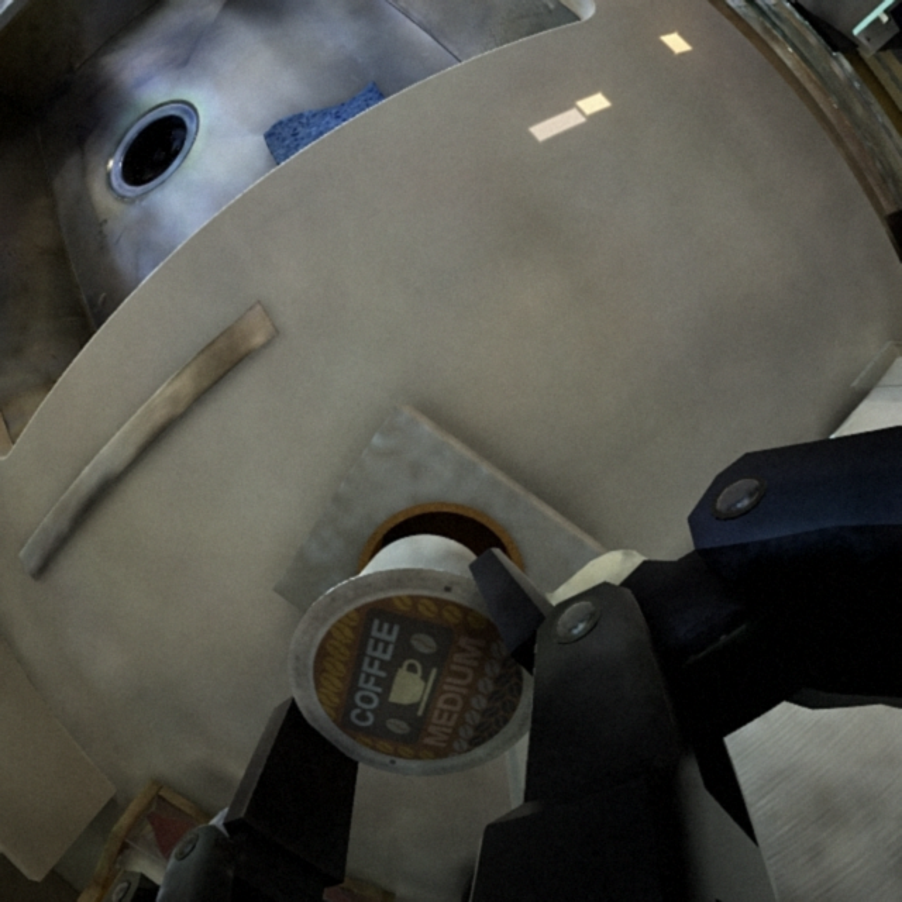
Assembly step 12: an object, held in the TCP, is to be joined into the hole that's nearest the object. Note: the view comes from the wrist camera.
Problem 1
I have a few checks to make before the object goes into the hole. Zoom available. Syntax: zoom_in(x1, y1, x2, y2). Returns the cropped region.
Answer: zoom_in(270, 460, 610, 800)
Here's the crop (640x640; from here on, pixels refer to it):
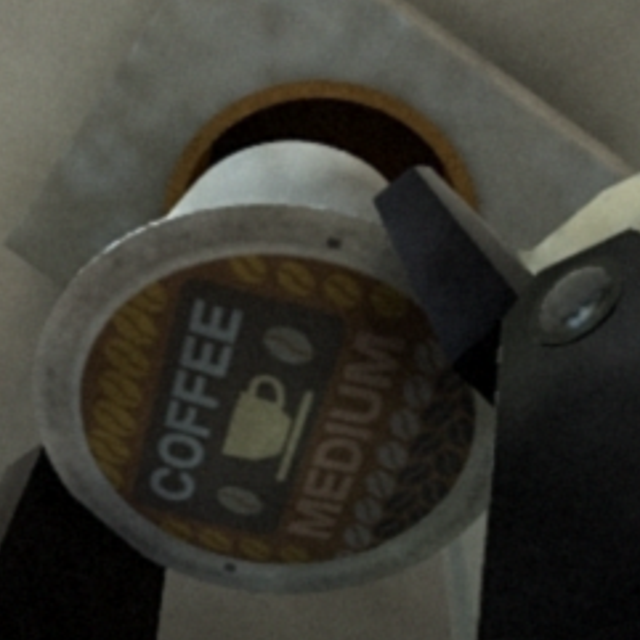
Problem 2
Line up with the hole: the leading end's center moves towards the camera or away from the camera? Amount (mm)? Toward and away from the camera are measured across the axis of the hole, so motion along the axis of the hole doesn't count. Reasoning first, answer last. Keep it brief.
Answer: Leading end at [293, 255], hole at [320, 234]
Gap along the axis ≈ 3.0 mm
Pushed straight in, it lands at [295, 247]
Its miss has a component of 15.9 px away from the camera
Scale that way ≈ 5.96 px/mm
Offset = 15.9 / 5.96 = 2.7 mm
Answer: towards, 2.7 mm
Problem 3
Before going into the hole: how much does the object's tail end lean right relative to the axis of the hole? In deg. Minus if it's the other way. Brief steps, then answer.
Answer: Leading end at [293, 255]
30 mm back along its center line: [282, 358]
If it were straight, that would be at [276, 355]
The difference has a component of 6.6 px right
At about 8.64 px/mm, that's 6.6 / 8.64 = 0.8 mm
Its tail end leans asin(0.8 / 30) = 2° that way, so its leading end points left
Answer: +2
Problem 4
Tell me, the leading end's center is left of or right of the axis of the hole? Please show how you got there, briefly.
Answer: Leading end at [293, 255], hole at [320, 234]
Gap along the axis ≈ 3.0 mm
Pushed straight in, it lands at [295, 247]
Its miss has a component of 22.9 px left
Scale that way ≈ 6.6 px/mm
Offset = 22.9 / 6.6 = 3.5 mm
Answer: left
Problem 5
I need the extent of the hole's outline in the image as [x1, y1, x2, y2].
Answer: [180, 98, 462, 355]
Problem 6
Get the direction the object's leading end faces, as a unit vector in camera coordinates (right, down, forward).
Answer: [-0.01, -0.10, 0.99]
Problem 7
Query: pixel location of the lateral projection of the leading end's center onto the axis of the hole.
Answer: [319, 242]
